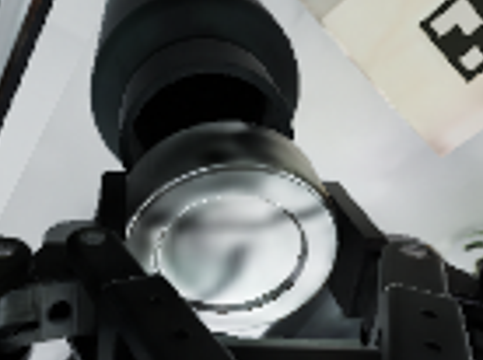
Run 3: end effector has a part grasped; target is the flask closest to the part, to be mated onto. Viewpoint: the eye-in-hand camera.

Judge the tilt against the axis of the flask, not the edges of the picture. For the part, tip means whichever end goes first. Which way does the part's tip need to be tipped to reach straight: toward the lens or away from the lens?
Away from the lens, by 3.6°.

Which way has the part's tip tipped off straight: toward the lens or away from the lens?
Toward the lens, by 3.6°.

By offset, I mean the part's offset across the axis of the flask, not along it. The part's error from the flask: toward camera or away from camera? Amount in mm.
Away from camera, 17.9 mm.
